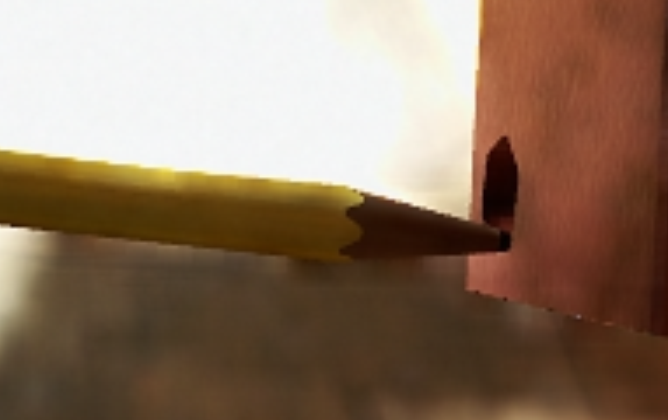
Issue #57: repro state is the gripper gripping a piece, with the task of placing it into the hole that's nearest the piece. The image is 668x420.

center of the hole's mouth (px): [499, 193]
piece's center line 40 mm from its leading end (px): [97, 197]
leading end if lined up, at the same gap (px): [487, 193]
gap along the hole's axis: 1.2 mm
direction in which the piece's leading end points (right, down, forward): [0.99, 0.11, 0.02]
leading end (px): [512, 242]

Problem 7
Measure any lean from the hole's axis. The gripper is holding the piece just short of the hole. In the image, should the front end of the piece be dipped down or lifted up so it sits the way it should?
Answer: up
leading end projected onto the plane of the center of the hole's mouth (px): [524, 242]

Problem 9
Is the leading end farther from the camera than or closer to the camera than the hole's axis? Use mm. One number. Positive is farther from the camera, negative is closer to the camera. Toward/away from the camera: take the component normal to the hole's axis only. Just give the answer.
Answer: -8.6

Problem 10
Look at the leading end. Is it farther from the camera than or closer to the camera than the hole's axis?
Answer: closer

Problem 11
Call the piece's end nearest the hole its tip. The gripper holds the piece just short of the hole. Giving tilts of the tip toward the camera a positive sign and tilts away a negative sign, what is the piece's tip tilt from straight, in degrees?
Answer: -2°

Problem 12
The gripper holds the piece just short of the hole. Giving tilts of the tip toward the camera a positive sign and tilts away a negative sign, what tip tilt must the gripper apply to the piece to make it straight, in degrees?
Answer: +2°
